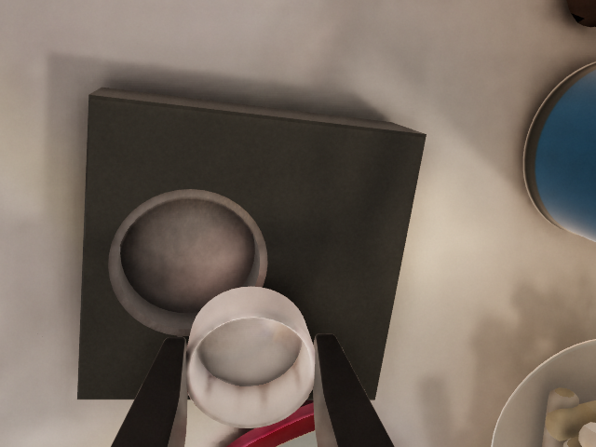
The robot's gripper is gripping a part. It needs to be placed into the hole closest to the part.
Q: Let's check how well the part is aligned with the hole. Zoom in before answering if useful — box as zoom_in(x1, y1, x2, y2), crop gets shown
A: zoom_in(70, 77, 440, 447)
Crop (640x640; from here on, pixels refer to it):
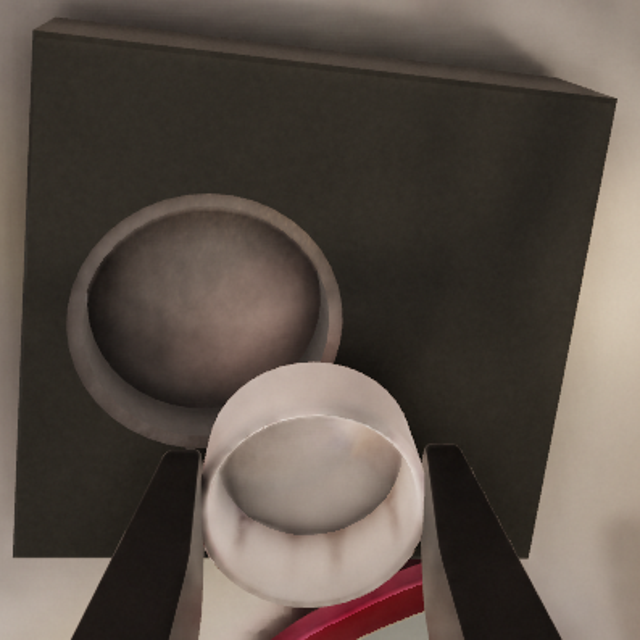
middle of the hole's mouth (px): (208, 325)
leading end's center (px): (310, 450)
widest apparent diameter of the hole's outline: 248 px
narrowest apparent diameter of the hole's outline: 227 px
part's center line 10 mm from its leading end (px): (312, 491)
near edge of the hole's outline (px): (185, 209)
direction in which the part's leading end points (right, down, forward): [-0.11, -0.33, 0.94]
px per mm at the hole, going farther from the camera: 6.9
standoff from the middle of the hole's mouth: 8.2 mm
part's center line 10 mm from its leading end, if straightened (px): (320, 488)

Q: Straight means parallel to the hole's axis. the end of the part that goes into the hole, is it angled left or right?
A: right

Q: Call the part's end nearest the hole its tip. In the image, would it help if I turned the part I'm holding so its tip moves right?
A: No

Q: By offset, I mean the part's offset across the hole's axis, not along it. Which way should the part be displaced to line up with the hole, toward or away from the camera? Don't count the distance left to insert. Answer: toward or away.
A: toward

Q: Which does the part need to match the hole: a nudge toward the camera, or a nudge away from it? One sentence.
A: It needs a nudge toward the camera.

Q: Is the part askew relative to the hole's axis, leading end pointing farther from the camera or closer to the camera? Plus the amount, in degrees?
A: 1 degree closer

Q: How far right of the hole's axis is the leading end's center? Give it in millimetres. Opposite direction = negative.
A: 10.4

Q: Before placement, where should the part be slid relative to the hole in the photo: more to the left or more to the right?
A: It should be slid more to the left.
